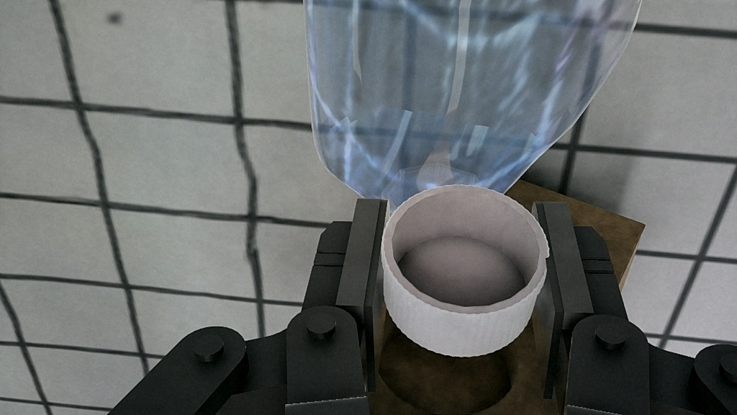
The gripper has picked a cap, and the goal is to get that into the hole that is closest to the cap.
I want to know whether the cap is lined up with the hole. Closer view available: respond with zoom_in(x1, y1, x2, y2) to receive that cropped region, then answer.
zoom_in(330, 125, 620, 415)
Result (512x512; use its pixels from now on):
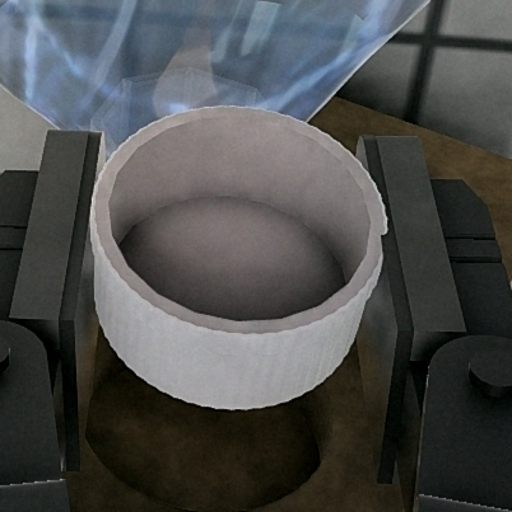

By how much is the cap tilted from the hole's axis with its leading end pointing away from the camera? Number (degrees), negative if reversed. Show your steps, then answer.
If it were straight, the cap would be seen about 43° from end-on
It's seen about 35° from end-on
Its rear end leans 43 - 35 = 8° toward the camera, so its leading end points away from the camera
=> 8

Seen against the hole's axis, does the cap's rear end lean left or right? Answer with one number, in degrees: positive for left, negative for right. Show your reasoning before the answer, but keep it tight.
Leading end at (225, 299)
10 mm back along its center line: (233, 248)
If it were straight, that would be at (235, 239)
The difference has a component of 0.4 px left
At about 8.98 px/mm, that's 0.4 / 8.98 = 0.0 mm
Its rear end leans asin(0.0 / 10) = 0° that way
=> 0

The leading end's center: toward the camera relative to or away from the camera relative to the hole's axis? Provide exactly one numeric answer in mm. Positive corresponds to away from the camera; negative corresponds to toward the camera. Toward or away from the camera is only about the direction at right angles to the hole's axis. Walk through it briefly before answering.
Leading end at (225, 299), hole at (204, 403)
Gap along the axis ≈ 17.2 mm
Pushed straight in, it lands at (210, 392)
Its miss has a component of 11.8 px away from the camera
Scale that way ≈ 6.25 px/mm
Offset = 11.8 / 6.25 = 1.9 mm
=> 1.9
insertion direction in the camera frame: [-0.03, 0.75, 0.65]
